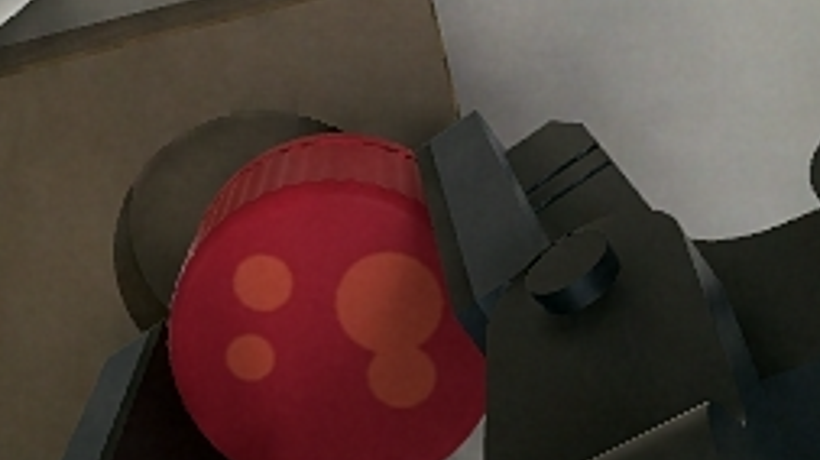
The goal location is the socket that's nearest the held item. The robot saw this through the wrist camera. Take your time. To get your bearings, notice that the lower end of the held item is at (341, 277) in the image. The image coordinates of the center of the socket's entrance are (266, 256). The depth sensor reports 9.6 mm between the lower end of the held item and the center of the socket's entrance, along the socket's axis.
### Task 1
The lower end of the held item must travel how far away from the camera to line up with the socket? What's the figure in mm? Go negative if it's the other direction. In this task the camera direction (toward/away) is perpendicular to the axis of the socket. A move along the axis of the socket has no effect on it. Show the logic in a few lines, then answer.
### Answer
Leading end at (341, 277), socket at (266, 256)
Gap along the axis ≈ 9.6 mm
Pushed straight in, it lands at (341, 238)
Its miss has a component of 23.2 px towards the camera
Scale that way ≈ 8.75 px/mm
Offset = 23.2 / 8.75 = 2.7 mm
So: 2.7
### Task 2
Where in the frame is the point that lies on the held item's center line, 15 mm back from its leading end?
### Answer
(333, 345)
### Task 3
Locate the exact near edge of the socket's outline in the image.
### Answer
(275, 111)
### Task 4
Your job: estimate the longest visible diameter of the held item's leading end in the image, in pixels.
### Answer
299 px
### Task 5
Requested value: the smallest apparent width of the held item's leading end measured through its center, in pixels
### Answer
282 px
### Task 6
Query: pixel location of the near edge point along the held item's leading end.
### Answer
(353, 132)
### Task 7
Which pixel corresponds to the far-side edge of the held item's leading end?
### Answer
(330, 416)
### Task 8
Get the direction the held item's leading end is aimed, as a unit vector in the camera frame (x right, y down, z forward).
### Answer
[0.03, -0.16, 0.99]
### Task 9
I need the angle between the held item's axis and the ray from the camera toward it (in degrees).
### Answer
22°
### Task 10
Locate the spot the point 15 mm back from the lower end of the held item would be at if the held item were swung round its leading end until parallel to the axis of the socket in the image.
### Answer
(342, 354)
